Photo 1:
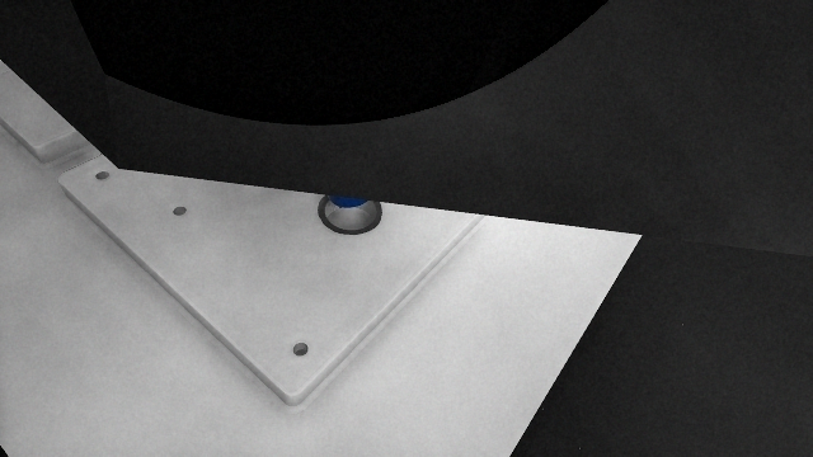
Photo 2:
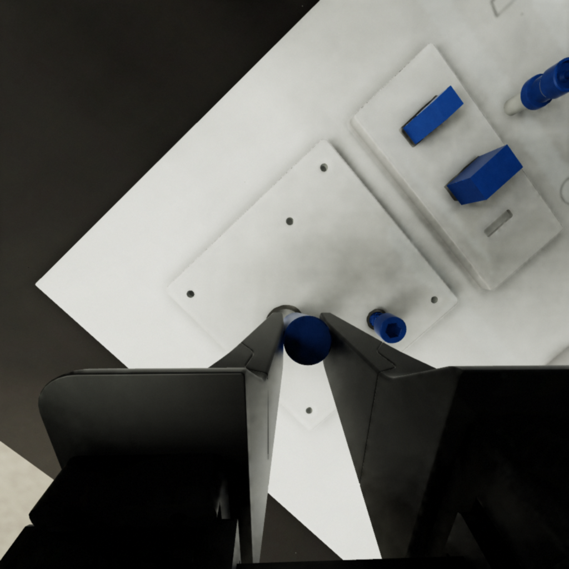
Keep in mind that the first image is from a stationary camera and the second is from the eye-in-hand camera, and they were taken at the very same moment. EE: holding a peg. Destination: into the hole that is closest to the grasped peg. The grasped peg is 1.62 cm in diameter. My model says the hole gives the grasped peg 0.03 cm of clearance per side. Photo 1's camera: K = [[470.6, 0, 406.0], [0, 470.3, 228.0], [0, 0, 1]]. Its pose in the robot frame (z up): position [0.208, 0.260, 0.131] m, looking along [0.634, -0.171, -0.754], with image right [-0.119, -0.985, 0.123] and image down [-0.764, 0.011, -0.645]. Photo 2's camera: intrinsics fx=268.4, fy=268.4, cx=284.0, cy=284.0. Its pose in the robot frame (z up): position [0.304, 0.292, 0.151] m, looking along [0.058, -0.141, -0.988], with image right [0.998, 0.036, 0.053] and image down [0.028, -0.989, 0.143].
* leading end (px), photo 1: (351, 190)
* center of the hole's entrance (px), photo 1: (350, 210)
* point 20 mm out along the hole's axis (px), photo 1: (353, 165)
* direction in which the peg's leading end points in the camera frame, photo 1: [0.10, 0.61, 0.79]
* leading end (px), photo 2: (296, 328)
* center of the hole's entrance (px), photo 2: (285, 325)
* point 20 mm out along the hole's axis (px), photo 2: (287, 338)
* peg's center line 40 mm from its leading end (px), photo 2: (304, 337)
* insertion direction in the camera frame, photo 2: [-0.05, -0.14, 0.99]
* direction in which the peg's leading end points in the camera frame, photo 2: [-0.04, 0.08, 1.00]
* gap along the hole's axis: 4.2 mm
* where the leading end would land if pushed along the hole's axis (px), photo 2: (295, 325)
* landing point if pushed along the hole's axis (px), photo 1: (351, 198)
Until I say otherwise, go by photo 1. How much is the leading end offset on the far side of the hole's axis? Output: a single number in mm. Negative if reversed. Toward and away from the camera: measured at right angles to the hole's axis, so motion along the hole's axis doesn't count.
5.3
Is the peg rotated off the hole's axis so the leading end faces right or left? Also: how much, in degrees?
right, 13°
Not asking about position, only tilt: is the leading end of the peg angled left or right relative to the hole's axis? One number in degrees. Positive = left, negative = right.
-13
